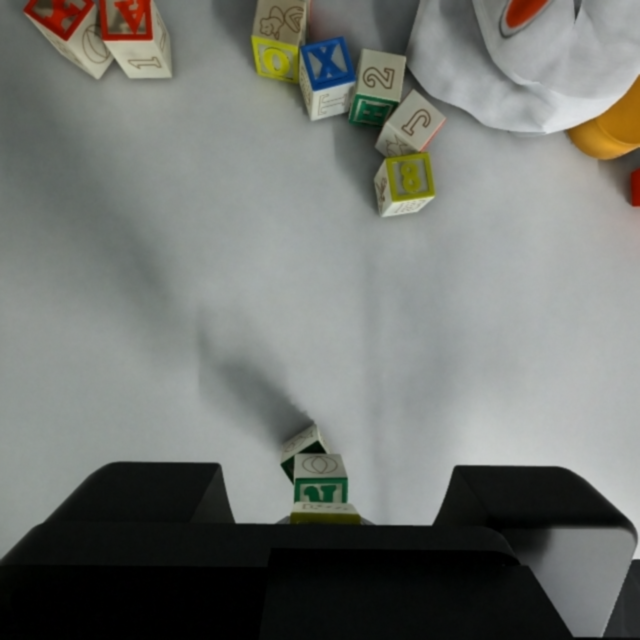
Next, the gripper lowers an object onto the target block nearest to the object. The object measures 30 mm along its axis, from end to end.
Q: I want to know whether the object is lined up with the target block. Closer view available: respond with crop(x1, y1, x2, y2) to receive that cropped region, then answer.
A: crop(230, 450, 390, 610)
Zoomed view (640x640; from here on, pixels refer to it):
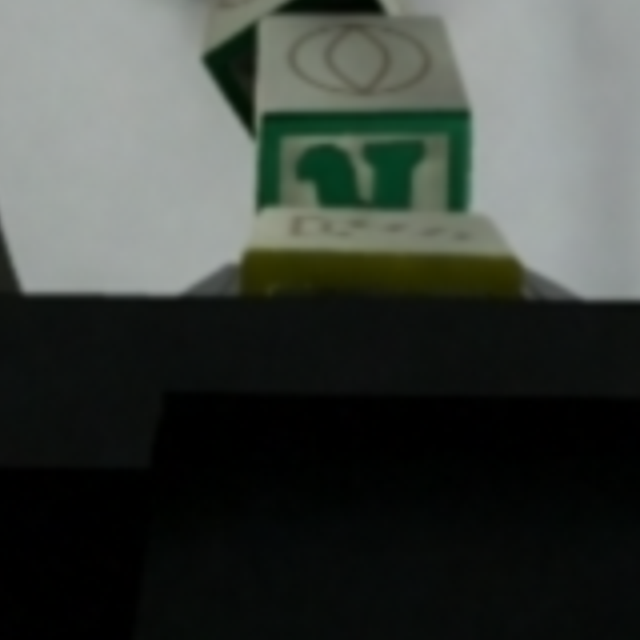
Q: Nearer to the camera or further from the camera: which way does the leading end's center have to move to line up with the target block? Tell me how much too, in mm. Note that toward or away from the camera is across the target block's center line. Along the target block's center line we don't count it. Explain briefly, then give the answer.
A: Leading end at (372, 350), target block at (363, 219)
Gap along the axis ≈ 18.7 mm
Pushed straight on, it lands at (361, 249)
Its miss has a component of 29.0 px further from the camera
Scale that way ≈ 7.12 px/mm
Offset = 29.0 / 7.12 = 4.1 mm
Final answer: 4.1 mm nearer
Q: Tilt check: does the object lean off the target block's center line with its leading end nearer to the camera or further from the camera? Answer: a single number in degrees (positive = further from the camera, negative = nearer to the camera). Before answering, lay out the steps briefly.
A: If it were straight, the object would be seen about 37° from end-on
It's seen about 12° from end-on
Its tail end leans 37 - 12 = 25° nearer to the camera, so its leading end points further from the camera
Final answer: 25
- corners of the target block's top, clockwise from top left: (256, 112), (476, 110), (469, 324), (250, 329)
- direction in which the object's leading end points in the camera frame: [-0.01, 0.40, 0.91]
